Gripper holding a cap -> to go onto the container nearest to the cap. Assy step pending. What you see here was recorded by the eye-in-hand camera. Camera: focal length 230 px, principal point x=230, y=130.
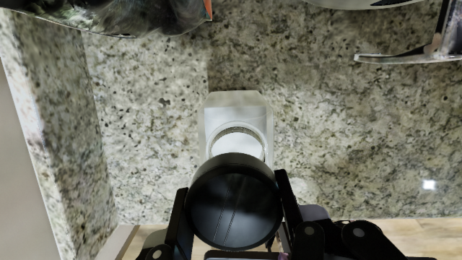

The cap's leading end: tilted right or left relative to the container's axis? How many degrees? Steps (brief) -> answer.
Leading end at x=234, y=192
10 mm back along its center line: x=234, y=202
If it were straight, that would be at x=234, y=202
The difference has a component of 0.3 px left
At about 1.72 px/mm, that's 0.3 / 1.72 = 0.2 mm
Its tail end leans asin(0.2 / 10) = 1° that way, so its leading end points right
=> Right, 1°

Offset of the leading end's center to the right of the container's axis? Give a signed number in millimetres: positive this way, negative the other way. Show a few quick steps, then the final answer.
Leading end at x=234, y=192, container at x=237, y=159
Gap along the axis ≈ 48.8 mm
Pushed straight on, it lands at x=233, y=160
Its miss has a component of 3.6 px left
Scale that way ≈ 1.21 px/mm
Offset = 3.6 / 1.21 = 3.0 mm
=> -3.0
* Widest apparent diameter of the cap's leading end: 88 px
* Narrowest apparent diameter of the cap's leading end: 77 px
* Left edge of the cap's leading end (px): x=190, y=193
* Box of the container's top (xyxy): [207, 130, 266, 185]
